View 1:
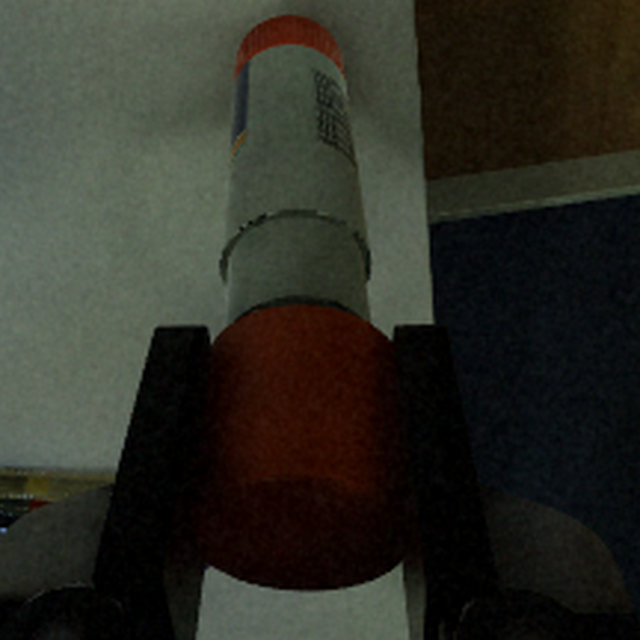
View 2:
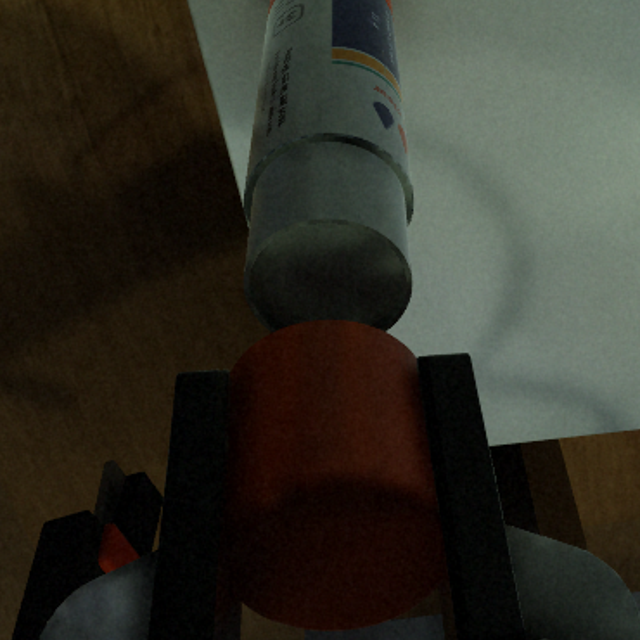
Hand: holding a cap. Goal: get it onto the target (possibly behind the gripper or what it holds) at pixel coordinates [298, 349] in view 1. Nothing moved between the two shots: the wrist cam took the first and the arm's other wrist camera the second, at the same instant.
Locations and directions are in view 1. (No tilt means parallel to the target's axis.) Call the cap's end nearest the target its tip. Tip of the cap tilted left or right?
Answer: Right
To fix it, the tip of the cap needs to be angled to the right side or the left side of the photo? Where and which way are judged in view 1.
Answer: It needs to be angled to the left side.
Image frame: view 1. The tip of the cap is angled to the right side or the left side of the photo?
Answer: It is angled to the right side.
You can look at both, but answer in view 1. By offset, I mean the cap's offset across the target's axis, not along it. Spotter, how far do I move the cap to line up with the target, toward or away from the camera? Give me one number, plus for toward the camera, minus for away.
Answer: -9 mm
